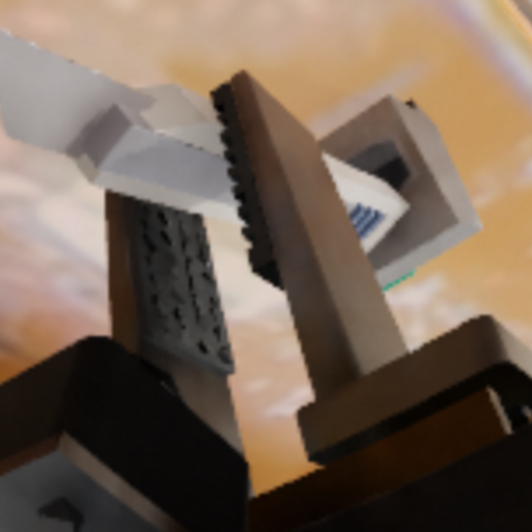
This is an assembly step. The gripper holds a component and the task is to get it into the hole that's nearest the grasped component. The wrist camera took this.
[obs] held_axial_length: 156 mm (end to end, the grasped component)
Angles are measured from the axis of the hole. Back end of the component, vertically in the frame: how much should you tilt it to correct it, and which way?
3°, down
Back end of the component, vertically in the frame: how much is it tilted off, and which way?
3°, up
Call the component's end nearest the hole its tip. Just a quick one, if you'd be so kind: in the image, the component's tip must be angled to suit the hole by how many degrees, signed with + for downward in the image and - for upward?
-3°
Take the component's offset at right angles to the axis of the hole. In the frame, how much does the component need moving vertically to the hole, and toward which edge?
11.6 mm, toward the top edge
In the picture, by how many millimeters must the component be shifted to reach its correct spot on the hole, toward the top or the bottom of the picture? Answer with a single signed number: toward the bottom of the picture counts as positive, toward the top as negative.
-11.6 mm
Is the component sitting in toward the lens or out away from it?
in
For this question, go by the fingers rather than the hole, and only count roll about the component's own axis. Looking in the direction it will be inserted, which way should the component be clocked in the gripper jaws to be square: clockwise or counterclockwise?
Clockwise
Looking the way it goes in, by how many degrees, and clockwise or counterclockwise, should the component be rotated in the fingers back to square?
It should be rotated 18° clockwise back to square.
